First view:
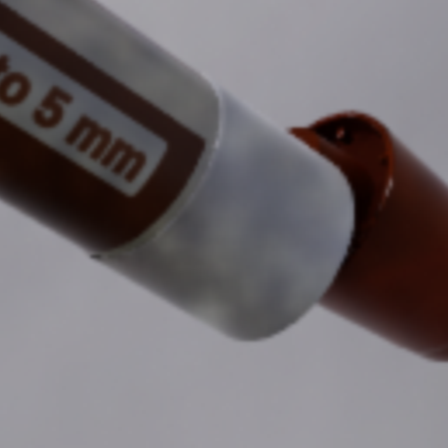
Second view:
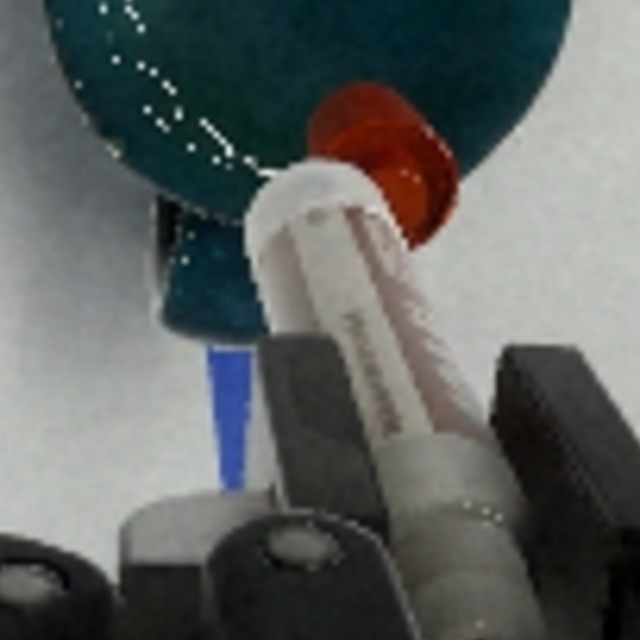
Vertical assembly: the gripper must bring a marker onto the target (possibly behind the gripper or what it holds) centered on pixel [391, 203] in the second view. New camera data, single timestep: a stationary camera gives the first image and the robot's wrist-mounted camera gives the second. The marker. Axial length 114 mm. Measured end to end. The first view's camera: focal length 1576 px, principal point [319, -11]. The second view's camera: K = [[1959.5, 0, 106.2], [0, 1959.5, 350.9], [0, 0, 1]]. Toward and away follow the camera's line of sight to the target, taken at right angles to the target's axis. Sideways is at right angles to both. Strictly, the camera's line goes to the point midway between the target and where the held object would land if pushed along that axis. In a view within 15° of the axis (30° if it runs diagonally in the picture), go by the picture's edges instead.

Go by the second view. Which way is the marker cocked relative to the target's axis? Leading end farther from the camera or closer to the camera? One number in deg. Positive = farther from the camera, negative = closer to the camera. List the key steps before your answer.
Leading end at [317, 228]
50 mm back along its center line: [374, 384]
If it were straight, that would be at [371, 396]
The difference has a component of 9.8 px closer to the camera
At about 9.13 px/mm, that's 9.8 / 9.13 = 1.1 mm
Its rear end leans asin(1.1 / 50) = 1° that way, so its leading end points farther from the camera
=> +1

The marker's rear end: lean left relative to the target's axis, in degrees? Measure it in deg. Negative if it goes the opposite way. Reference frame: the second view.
-1
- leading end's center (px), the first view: [279, 249]
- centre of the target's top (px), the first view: [279, 167]
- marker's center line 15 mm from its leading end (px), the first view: [157, 170]
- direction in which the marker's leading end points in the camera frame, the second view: [-0.01, -0.37, 0.93]
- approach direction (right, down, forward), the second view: [-0.01, -0.39, 0.92]
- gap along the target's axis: 0.3 mm
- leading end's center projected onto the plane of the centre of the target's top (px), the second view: [317, 227]
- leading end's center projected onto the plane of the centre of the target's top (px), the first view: [282, 251]
